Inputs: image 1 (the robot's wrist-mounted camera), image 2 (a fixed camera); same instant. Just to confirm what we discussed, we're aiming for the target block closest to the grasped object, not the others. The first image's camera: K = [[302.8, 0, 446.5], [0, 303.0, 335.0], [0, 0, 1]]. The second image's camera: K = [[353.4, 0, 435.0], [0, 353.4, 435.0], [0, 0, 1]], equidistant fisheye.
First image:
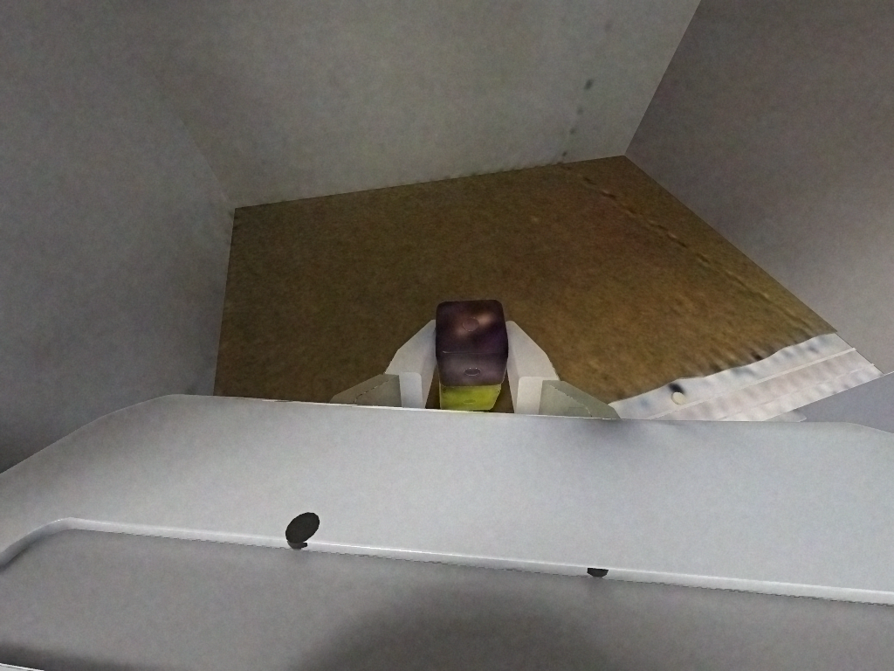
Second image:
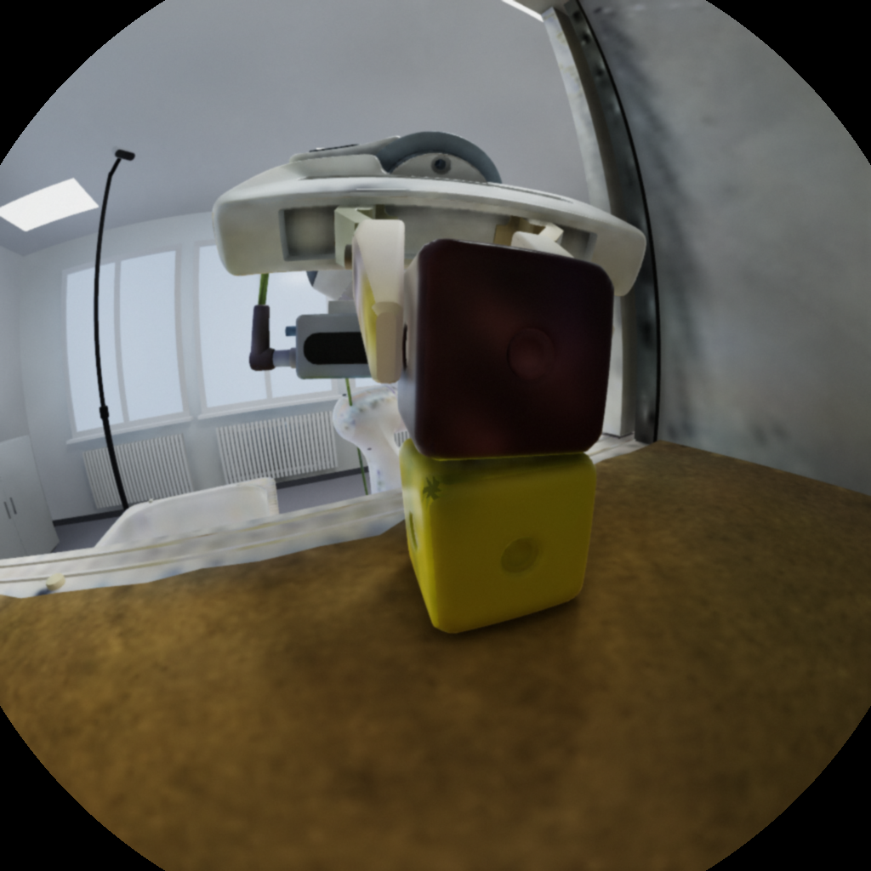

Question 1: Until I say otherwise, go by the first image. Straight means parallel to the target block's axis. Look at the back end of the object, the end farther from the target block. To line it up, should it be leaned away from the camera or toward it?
Toward it

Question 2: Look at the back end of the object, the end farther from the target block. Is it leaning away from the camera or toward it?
Away

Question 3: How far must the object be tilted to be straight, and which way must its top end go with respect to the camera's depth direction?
2 degrees, top end toward the camera

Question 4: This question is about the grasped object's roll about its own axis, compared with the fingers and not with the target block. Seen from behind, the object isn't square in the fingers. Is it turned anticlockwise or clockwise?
anticlockwise

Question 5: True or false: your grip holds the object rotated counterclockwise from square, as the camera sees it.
True

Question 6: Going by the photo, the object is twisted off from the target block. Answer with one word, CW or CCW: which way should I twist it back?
CCW

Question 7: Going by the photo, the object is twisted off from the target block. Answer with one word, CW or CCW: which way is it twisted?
CW

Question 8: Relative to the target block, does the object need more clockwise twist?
No.

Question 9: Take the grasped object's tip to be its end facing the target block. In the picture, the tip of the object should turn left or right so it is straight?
left

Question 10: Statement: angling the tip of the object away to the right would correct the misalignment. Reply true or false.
false

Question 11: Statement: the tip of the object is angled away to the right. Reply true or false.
true
